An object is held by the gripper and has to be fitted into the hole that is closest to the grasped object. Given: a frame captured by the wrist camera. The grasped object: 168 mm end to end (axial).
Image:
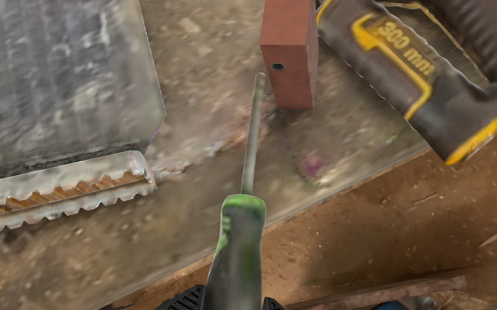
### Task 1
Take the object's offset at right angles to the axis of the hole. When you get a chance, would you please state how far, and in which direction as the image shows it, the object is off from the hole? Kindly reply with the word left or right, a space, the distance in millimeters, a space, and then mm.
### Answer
left 9 mm
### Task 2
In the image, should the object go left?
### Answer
No
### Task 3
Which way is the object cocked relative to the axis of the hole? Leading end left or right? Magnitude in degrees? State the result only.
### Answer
1 deg right
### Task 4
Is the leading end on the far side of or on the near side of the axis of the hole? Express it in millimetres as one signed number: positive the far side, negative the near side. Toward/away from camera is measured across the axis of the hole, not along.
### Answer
+6
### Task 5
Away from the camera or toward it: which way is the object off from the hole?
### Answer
away
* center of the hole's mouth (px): (278, 66)
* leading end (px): (260, 74)
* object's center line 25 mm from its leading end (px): (254, 115)
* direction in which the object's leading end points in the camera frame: [0.14, -0.94, 0.32]
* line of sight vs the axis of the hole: 60 deg
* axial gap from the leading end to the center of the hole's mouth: 3 mm
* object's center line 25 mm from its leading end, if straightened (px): (255, 116)
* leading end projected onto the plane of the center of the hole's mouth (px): (261, 70)
